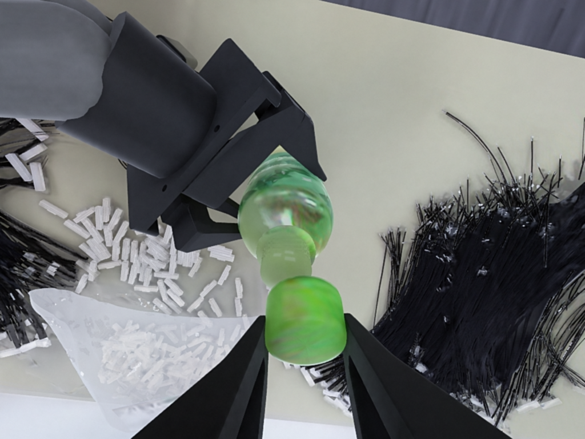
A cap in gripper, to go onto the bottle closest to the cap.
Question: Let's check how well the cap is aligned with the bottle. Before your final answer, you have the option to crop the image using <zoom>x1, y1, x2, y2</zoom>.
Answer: <zoom>190, 210, 370, 390</zoom>
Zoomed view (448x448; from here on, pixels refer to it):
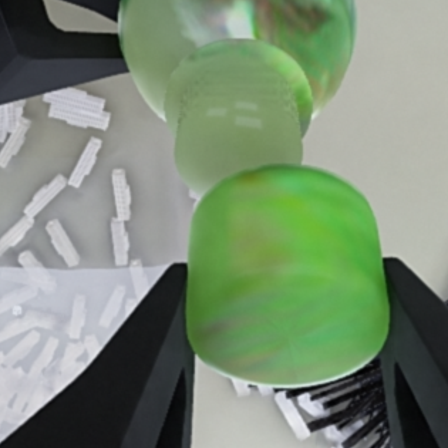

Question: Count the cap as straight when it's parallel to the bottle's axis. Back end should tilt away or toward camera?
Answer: toward

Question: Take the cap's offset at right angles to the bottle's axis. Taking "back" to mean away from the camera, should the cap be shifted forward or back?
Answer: forward

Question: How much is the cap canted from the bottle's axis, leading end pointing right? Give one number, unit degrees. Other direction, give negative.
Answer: 0

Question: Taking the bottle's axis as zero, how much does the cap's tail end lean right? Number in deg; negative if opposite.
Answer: 0

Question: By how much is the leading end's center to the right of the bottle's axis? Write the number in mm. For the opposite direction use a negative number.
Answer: 7

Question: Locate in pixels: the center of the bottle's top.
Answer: (238, 154)

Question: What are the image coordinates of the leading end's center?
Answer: (282, 227)

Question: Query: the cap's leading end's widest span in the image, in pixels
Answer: 185

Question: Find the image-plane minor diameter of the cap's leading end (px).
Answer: 121

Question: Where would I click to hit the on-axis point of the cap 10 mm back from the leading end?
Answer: (285, 280)

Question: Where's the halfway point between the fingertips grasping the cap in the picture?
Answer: (285, 291)

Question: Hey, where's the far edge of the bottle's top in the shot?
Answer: (240, 207)

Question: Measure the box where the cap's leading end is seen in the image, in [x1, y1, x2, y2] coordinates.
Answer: [190, 162, 375, 283]

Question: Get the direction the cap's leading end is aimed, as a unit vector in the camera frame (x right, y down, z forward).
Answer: [-0.01, -0.57, 0.82]

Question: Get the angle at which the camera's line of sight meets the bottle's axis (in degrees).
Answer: 34

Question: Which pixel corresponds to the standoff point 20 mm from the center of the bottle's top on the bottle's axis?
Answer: (237, 224)

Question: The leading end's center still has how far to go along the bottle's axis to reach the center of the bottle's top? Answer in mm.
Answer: 20 mm

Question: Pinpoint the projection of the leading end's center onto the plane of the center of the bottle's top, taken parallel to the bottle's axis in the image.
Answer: (277, 157)
